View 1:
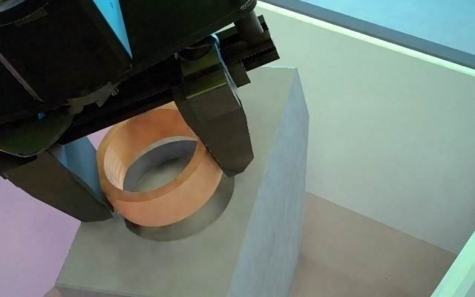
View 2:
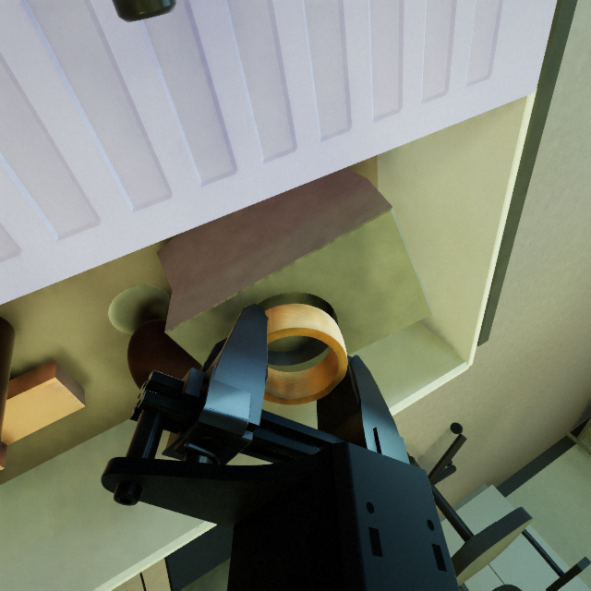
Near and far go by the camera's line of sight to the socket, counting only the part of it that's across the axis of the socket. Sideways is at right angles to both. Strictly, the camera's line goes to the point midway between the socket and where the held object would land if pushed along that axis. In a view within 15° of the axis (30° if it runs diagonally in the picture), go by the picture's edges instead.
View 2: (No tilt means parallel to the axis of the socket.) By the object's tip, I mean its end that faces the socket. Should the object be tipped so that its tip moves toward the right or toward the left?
Its tip should move toward the left.
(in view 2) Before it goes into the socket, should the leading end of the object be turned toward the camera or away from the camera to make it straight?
toward
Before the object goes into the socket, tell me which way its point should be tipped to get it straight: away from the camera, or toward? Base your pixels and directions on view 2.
Toward
